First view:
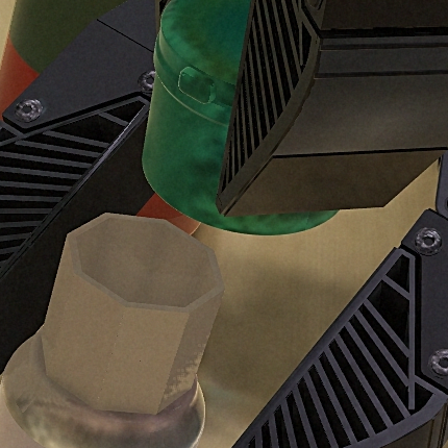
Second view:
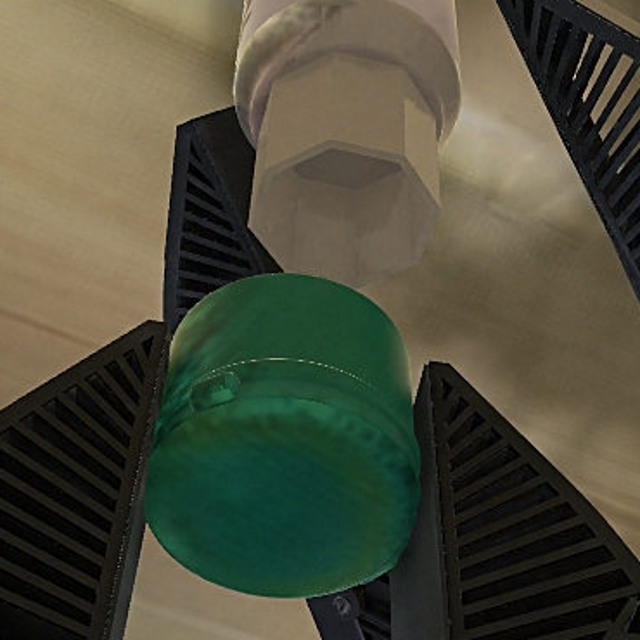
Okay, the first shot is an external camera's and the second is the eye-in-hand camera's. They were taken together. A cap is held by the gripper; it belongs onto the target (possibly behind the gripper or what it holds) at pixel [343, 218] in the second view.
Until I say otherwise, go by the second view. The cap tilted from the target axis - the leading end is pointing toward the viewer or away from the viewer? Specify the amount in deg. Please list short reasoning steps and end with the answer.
If it were straight, the cap would be seen about 46° from end-on
It's seen about 40° from end-on
Its tail end leans 46 - 40 = 6° toward the viewer, so its leading end points away from the viewer
Answer: 6° away
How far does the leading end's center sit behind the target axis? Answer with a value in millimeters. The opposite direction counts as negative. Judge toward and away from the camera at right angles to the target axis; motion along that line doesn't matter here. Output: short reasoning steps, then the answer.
The second view: leading end at (289, 370), target at (343, 218)
The first view: leading end at (245, 173), target at (146, 261)
Let g be the gap along the axis, d the offset away from the second view's camera, and s the offset to the right in the second view
s ≈ -6.5 mm
In the second view it looks 21.0 mm out along the axis: 0.63 g + 0.77 d + 0.02 s = 21.0
In the first view it looks 11.0 mm across the axis (right is positive): 0.87 d - 0.5 s = 11.0
Solving: g = 22.7 mm, d = 8.9 mm
Answer: +8.9
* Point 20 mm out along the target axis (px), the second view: (340, 313)
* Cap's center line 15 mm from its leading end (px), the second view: (284, 446)
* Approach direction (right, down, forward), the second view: [0.04, -0.68, 0.74]
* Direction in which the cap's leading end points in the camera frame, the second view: [0.03, -0.59, 0.81]
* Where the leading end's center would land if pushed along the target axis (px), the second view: (297, 262)
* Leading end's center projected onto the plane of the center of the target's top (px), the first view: (208, 283)
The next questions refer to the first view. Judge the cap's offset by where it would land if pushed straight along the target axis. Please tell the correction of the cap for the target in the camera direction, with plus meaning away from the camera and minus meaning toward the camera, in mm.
+0.9 mm
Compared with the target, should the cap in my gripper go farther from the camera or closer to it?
It should go farther from the camera.
